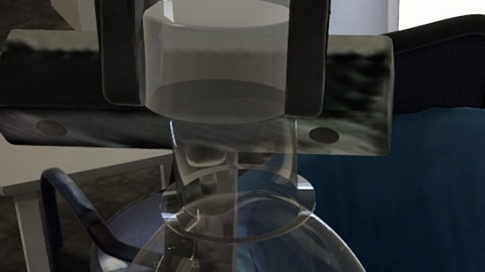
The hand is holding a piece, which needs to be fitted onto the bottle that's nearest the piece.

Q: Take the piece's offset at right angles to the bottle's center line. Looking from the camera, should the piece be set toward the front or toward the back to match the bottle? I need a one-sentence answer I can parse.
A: It should be set toward the back.
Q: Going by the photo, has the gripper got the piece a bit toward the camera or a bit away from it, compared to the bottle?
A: A bit toward the camera, 2.9 mm.
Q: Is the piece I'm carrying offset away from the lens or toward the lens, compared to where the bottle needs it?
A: It's offset toward the lens.
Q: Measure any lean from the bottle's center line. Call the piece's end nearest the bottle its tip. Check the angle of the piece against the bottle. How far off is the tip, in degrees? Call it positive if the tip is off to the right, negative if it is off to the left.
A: -4°
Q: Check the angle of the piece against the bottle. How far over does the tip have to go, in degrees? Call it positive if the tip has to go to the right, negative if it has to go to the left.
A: +4°
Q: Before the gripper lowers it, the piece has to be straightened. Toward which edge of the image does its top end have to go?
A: Left
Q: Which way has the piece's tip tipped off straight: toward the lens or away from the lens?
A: Toward the lens, by 4°.
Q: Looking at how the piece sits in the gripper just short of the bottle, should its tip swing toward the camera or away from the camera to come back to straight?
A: Its tip should swing 4° away from the camera.
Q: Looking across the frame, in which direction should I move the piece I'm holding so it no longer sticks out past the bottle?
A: To the right.
